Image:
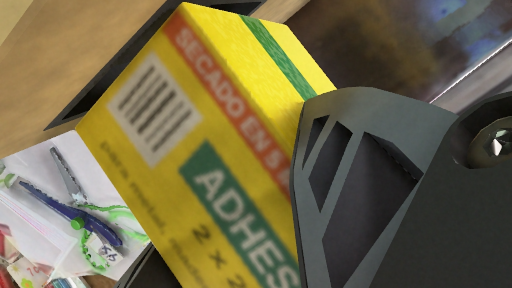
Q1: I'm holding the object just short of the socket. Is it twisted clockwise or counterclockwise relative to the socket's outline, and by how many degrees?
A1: Clockwise, 1.6 degrees.

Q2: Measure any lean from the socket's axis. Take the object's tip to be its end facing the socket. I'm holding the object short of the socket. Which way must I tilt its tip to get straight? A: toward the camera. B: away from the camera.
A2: A

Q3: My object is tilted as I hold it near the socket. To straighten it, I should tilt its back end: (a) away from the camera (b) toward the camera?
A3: a

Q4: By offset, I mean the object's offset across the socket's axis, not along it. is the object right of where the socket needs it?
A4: yes

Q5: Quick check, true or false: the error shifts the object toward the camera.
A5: True

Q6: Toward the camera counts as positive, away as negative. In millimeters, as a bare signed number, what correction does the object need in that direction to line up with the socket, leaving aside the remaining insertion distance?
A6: -4.5

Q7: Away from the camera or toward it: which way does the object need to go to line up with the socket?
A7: away
